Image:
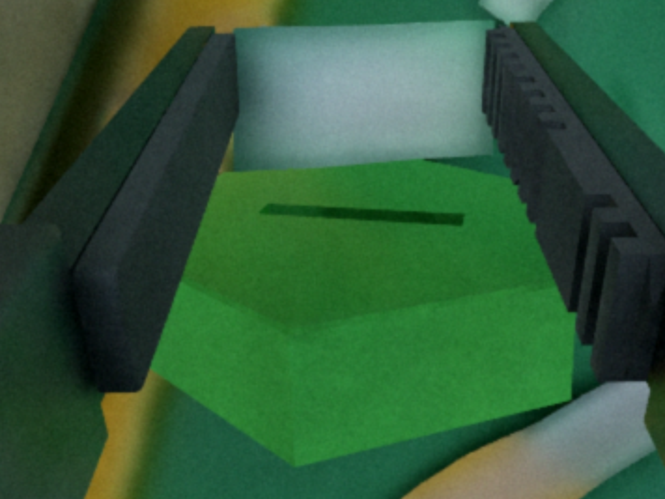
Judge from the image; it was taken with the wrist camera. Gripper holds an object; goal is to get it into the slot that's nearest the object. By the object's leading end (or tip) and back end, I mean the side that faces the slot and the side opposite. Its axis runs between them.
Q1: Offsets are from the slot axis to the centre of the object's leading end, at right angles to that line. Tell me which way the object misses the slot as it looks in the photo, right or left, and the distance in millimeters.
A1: Right, 0.8 millimeters
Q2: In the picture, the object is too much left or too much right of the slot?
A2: Too much right
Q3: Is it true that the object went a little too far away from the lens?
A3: No
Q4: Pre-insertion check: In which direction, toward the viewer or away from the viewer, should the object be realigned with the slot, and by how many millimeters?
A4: Away from the viewer, 32.5 mm
